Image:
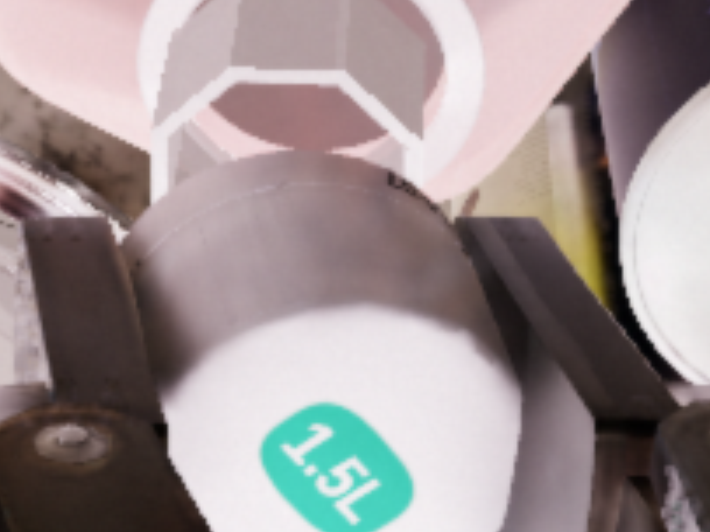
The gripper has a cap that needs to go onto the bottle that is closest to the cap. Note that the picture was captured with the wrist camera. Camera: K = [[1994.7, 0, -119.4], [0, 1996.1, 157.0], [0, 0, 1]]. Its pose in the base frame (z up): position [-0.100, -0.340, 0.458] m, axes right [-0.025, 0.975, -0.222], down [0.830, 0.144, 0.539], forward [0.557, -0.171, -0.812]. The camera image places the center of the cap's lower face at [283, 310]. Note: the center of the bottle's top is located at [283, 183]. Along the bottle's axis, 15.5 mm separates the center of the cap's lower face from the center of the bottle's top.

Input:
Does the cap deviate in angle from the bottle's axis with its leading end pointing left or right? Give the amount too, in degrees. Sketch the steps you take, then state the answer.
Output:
Leading end at [283, 310]
20 mm back along its center line: [330, 453]
If it were straight, that would be at [267, 468]
The difference has a component of 61.1 px right
At about 13.5 px/mm, that's 61.1 / 13.5 = 4.5 mm
Its rear end leans asin(4.5 / 20) = 13° that way, so its leading end points left
Answer: left, 13 deg
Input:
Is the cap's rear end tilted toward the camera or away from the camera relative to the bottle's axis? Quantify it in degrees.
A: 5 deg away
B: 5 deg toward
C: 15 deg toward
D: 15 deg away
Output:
B
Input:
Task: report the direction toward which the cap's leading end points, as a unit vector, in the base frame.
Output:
[0.10, -0.22, -0.97]
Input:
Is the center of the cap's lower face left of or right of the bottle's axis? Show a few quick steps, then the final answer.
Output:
Leading end at [283, 310], bottle at [283, 183]
Gap along the axis ≈ 15.5 mm
Pushed straight on, it lands at [293, 207]
Its miss has a component of 11.8 px right
Scale that way ≈ 11.29 px/mm
Offset = 11.8 / 11.29 = 1.0 mm
Answer: right
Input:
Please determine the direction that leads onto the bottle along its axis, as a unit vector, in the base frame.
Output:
[0.00, 0.00, -1.00]
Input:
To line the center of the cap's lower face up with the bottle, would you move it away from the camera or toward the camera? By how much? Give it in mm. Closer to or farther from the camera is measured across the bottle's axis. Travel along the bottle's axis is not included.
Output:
toward, 2.5 mm
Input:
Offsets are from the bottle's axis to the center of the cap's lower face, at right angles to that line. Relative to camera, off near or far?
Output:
Far
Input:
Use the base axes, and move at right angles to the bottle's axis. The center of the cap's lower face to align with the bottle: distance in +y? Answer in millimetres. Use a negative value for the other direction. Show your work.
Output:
Move right ≈ -1.0 mm, along [-0.05, 1.00, 0.00]
Move away from the camera ≈ -2.5 mm, along [1.00, 0.05, 0.00]
y: -1.0 × 1.0 + -2.5 × 0.05 = -1.1 mm
Answer: -1.1
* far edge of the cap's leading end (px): [271, 462]
